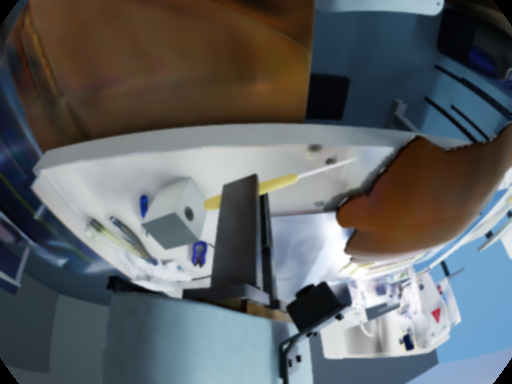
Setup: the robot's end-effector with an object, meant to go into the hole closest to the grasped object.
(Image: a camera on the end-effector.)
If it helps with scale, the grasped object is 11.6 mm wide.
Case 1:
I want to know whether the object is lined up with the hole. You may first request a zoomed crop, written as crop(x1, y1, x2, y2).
crop(170, 160, 270, 260)
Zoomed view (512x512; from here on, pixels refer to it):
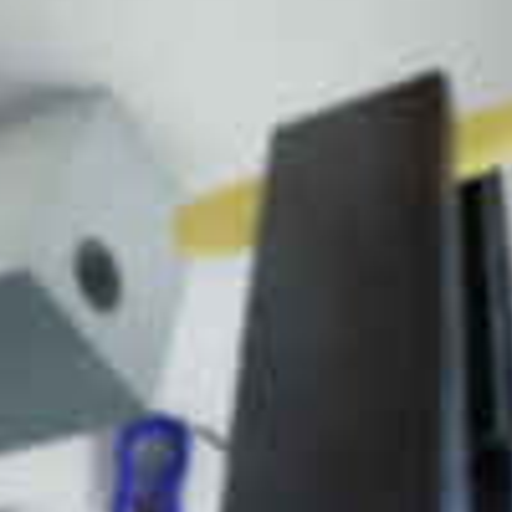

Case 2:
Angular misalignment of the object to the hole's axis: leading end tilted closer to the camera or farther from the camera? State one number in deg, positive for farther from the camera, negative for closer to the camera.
5

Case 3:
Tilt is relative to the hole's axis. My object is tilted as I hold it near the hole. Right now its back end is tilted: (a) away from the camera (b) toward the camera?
b

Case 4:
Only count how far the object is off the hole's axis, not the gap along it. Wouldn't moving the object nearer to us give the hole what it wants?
No

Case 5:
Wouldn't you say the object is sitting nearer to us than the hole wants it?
Yes

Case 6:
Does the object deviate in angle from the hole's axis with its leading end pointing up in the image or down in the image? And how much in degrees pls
Up, 1 degree

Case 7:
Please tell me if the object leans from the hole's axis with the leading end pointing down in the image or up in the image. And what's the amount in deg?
Up, 1 degree

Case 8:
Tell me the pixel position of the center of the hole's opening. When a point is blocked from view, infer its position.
(98, 274)

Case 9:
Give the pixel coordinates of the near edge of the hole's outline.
(77, 282)

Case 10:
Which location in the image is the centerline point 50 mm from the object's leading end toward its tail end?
(443, 152)

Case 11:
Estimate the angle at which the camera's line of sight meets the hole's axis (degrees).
57 degrees

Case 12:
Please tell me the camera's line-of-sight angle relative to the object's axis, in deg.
57 degrees

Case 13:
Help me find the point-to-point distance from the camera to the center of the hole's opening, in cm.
19.9 cm

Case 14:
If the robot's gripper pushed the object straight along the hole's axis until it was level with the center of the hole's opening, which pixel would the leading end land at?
(87, 268)

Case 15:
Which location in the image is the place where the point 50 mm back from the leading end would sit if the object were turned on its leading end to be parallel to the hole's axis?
(448, 144)

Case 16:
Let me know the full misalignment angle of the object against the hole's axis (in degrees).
5 degrees
